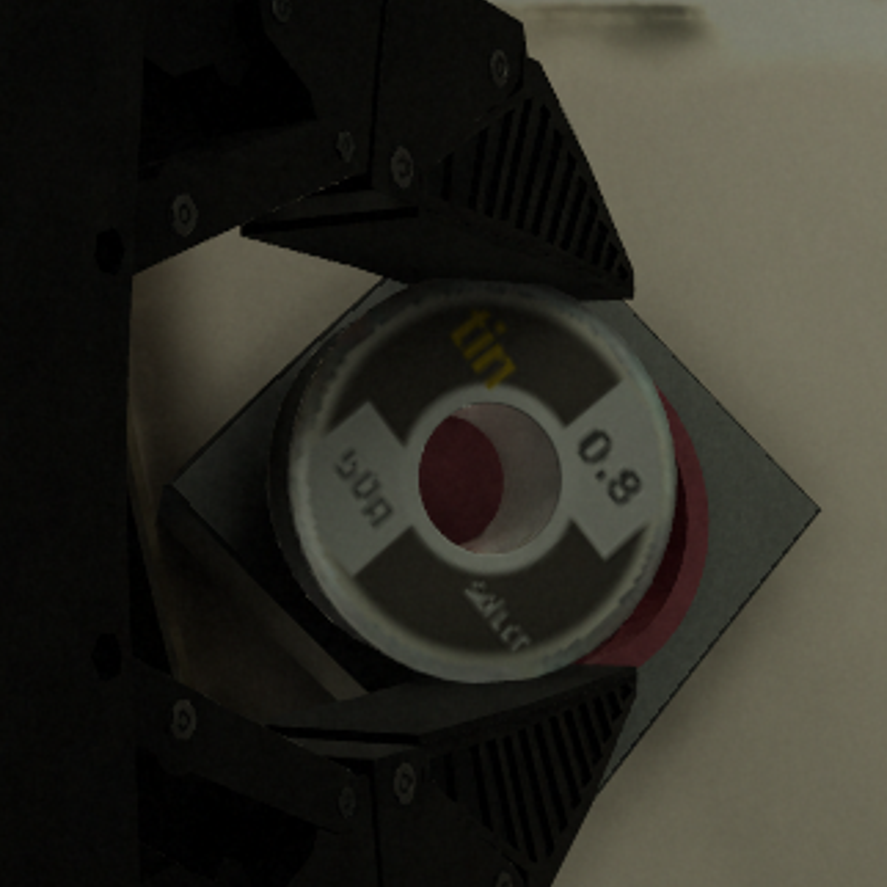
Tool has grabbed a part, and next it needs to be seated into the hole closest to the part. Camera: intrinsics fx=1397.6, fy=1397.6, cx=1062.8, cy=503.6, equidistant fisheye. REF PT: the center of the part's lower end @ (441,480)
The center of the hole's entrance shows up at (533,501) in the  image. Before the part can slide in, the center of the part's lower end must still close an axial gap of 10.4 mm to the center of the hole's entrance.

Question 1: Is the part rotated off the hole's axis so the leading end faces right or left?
left
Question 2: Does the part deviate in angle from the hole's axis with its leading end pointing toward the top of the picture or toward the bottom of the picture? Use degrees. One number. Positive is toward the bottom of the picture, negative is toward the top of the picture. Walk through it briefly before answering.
Leading end at (441,480)
30 mm back along its center line: (490,482)
If it were straight, that would be at (493,430)
The difference has a component of 50.1 px toward the bottom of the picture
At about 6.96 px/mm, that's 50.1 / 6.96 = 7.2 mm
Its rear end leans asin(7.2 / 30) = 14° that way, so its leading end points toward the top of the picture
Answer: -14
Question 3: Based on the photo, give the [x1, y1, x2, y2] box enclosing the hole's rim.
[369, 337, 686, 671]
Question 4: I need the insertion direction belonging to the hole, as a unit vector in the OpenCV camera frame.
[-0.63, 0.22, 0.75]
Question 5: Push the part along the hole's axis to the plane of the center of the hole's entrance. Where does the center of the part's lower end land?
(426,495)
